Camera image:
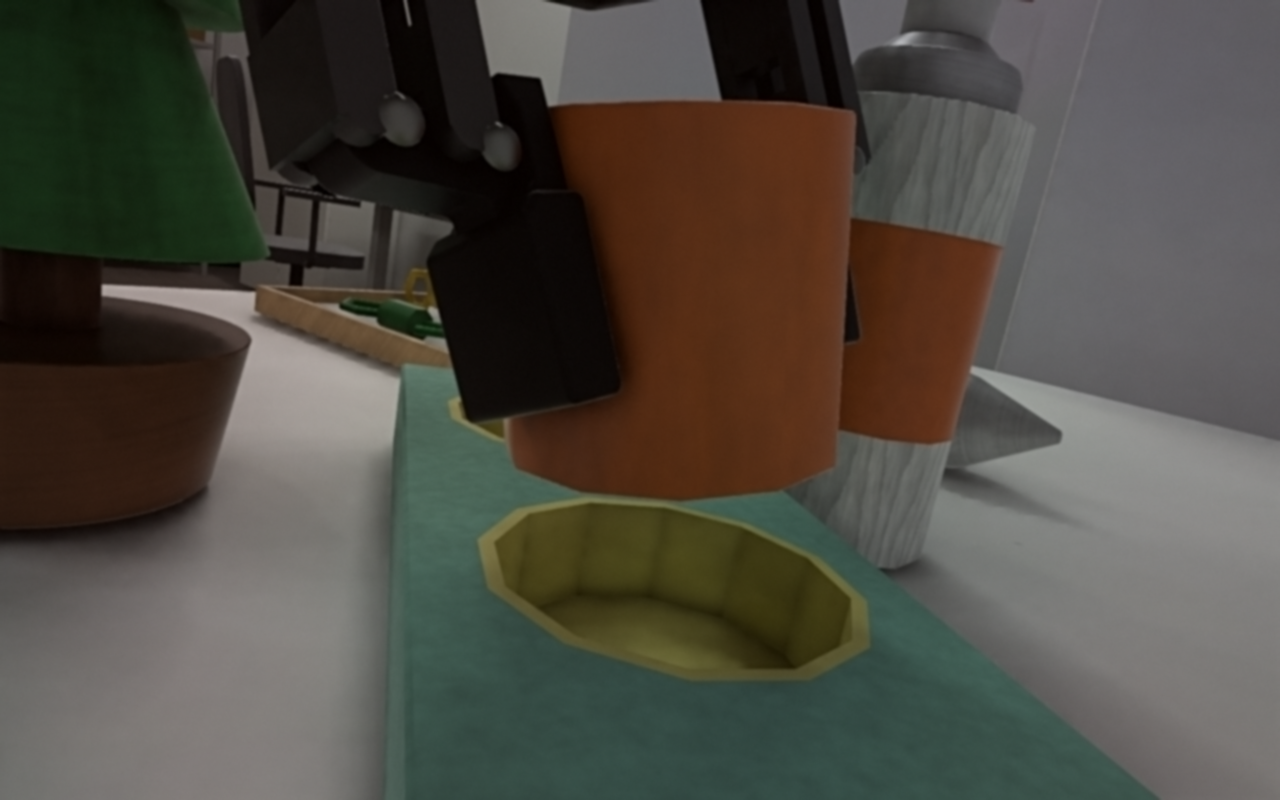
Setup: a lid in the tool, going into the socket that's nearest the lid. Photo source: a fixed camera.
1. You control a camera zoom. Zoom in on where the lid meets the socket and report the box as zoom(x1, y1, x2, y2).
zoom(200, 20, 970, 790)
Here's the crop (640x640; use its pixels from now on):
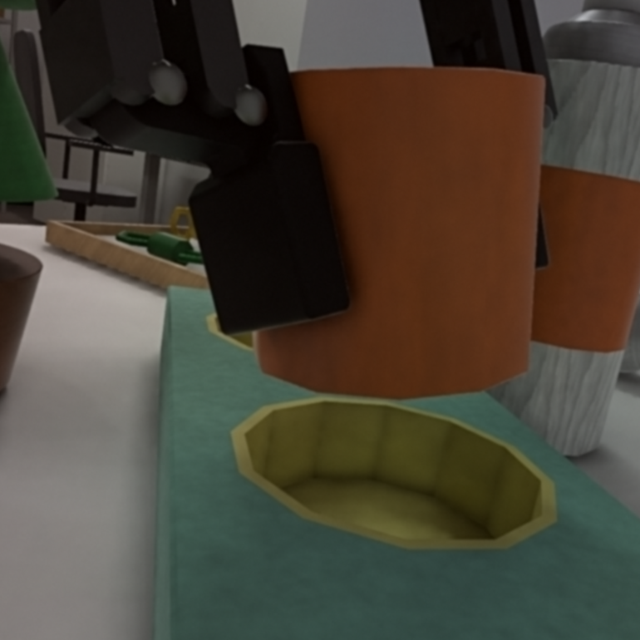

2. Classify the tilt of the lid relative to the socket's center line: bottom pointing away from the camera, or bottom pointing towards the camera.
Away

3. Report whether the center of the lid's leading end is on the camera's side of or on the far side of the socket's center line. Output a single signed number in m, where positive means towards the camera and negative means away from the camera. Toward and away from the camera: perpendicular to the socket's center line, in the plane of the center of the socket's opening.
-0.0039

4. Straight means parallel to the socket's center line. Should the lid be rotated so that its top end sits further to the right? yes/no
yes

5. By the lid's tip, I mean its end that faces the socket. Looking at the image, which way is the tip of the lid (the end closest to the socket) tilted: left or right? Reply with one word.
right

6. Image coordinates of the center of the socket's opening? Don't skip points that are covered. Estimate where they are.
(394,457)

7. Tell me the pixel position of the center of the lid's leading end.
(391,351)

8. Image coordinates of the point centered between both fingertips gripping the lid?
(405,274)

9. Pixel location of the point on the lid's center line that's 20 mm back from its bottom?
(392,223)

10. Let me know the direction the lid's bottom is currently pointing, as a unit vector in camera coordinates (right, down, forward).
[0.00, 0.97, 0.24]

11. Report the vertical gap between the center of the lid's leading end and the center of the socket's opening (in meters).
0.0157

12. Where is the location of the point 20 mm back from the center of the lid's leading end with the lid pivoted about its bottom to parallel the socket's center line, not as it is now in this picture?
(415,225)

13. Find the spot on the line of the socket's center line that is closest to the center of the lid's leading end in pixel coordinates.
(413,362)

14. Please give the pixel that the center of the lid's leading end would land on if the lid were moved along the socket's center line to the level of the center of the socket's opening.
(373,443)
